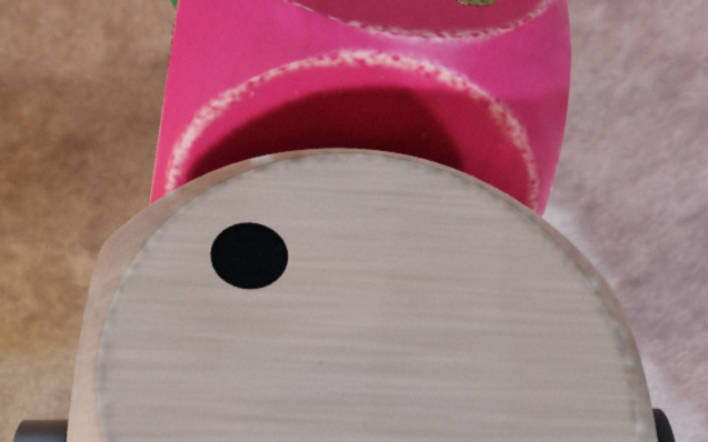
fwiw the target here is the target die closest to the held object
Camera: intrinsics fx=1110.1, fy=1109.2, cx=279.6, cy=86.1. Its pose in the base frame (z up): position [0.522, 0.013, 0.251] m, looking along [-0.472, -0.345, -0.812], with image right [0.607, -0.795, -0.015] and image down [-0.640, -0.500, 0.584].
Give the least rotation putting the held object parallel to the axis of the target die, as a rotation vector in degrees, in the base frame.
[-8, 10, 0]
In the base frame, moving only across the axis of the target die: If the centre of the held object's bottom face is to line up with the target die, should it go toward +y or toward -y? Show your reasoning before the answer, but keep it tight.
Move to the right ≈ 2.4 mm, along [0.66, -0.76, 0.00]
Move further from the camera ≈ 0.2 mm, along [-0.76, -0.66, 0.00]
y: 2.4 × -0.76 + 0.2 × -0.66 = -2.0 mm
Answer: -y
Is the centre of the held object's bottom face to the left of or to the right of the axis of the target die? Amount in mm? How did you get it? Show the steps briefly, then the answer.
Leading end at (331, 268), target die at (349, 209)
Gap along the axis ≈ 10.4 mm
Pushed straight on, it lands at (329, 208)
Its miss has a component of 19.6 px to the left
Scale that way ≈ 8.07 px/mm
Offset = 19.6 / 8.07 = 2.4 mm
Answer: Left, 2.4 mm
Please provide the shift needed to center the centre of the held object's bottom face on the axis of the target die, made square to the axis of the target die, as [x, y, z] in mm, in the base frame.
[1.4, -2.0, 0.0]
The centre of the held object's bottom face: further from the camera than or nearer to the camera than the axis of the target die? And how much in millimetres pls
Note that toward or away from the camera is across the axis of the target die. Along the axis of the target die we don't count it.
Nearer, 0.2 mm
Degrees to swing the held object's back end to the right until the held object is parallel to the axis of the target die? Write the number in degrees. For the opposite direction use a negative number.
0
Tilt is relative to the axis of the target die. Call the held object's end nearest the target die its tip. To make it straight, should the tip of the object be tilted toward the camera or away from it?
The tip should be tilted 13° away from the camera.
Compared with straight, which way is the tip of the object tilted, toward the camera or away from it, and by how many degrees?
Toward the camera, 13°
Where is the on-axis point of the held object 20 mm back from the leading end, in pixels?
(335, 433)
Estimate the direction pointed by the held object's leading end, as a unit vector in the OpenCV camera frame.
[0.01, -0.75, 0.66]
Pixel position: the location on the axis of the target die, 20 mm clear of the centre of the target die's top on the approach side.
(355, 332)
